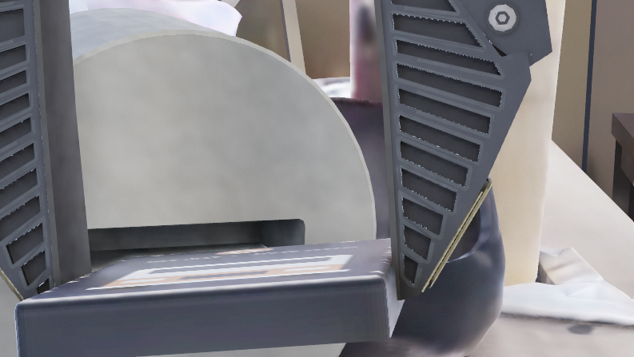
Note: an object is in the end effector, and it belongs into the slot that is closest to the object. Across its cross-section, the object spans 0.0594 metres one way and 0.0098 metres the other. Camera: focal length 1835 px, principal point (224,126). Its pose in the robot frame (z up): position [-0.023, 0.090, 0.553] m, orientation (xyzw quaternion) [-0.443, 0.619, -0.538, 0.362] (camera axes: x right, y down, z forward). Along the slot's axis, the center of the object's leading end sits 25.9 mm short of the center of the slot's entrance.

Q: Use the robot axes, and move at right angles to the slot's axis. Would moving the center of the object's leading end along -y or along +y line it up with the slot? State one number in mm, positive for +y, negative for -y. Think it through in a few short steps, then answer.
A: Move right ≈ -10.9 mm, along [0.00, -1.00, 0.03]
Move toward the bottom of the picture ≈ 0.7 mm, along [0.00, -0.03, -1.00]
y: -10.9 × -1.0 + 0.7 × -0.03 = 10.9 mm
Final answer: +10.9
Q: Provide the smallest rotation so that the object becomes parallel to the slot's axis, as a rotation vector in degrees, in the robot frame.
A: [0, -9, 28]
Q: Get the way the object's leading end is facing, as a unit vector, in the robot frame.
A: [0.87, -0.47, -0.15]
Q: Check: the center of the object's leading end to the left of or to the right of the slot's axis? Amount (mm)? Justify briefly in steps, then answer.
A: Leading end at (265,270), slot at (175,250)
Gap along the axis ≈ 25.9 mm
Pushed straight in, it lands at (222,243)
Its miss has a component of 47.1 px right
Scale that way ≈ 4.31 px/mm
Offset = 47.1 / 4.31 = 10.9 mm
Final answer: 10.9 mm right
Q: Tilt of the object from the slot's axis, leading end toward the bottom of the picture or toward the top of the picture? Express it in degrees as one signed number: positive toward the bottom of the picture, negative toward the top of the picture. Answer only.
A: +9
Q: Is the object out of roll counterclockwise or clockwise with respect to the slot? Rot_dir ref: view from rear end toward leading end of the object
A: counterclockwise
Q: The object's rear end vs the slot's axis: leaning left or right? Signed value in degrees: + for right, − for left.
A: -28
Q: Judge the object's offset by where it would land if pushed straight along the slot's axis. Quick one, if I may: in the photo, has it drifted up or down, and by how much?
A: Up, 0.7 mm
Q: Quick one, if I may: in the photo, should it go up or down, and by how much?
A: Down, 0.7 mm
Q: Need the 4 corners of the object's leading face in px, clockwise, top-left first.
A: (124,257), (404,236), (408,284), (128,304)
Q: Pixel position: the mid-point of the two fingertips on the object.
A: (238,327)
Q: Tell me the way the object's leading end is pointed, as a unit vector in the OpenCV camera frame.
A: [0.13, 0.00, 0.99]
